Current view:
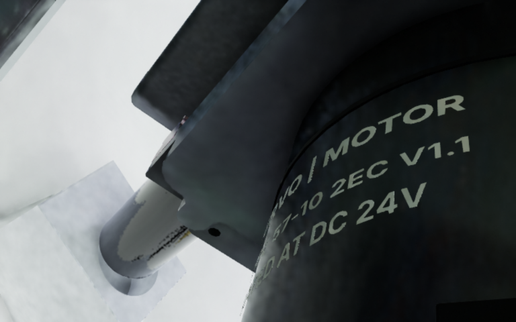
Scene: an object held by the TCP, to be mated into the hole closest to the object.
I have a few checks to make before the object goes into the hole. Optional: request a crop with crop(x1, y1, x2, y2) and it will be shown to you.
crop(50, 122, 250, 322)
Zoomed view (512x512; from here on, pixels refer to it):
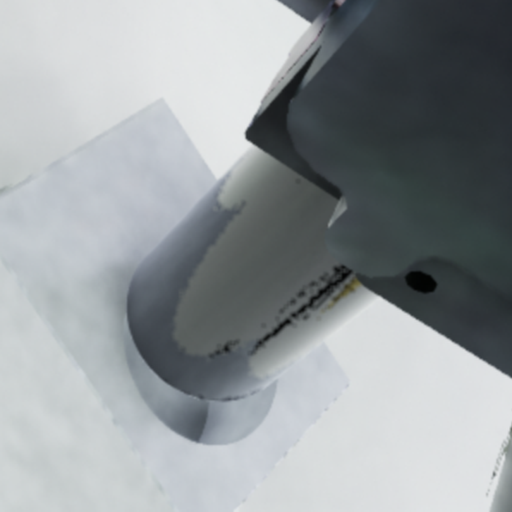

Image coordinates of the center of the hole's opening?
[204, 349]

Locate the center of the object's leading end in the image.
[209, 318]

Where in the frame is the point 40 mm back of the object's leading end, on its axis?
[297, 237]

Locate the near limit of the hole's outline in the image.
[134, 383]

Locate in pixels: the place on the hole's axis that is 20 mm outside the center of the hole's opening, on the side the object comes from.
[270, 318]

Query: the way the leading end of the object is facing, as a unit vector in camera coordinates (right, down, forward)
[-0.56, 0.48, 0.68]

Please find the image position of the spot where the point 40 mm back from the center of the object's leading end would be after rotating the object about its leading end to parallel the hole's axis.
[348, 251]

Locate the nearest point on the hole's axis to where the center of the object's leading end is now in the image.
[225, 339]

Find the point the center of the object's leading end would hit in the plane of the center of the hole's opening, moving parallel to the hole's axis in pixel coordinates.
[188, 329]

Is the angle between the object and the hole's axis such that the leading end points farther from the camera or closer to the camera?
Farther

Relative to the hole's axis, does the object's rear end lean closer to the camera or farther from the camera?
Closer

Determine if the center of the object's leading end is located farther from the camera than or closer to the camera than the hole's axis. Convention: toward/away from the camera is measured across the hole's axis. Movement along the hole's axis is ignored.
Closer

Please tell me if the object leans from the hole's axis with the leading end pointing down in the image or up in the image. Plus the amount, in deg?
Down, 9 degrees
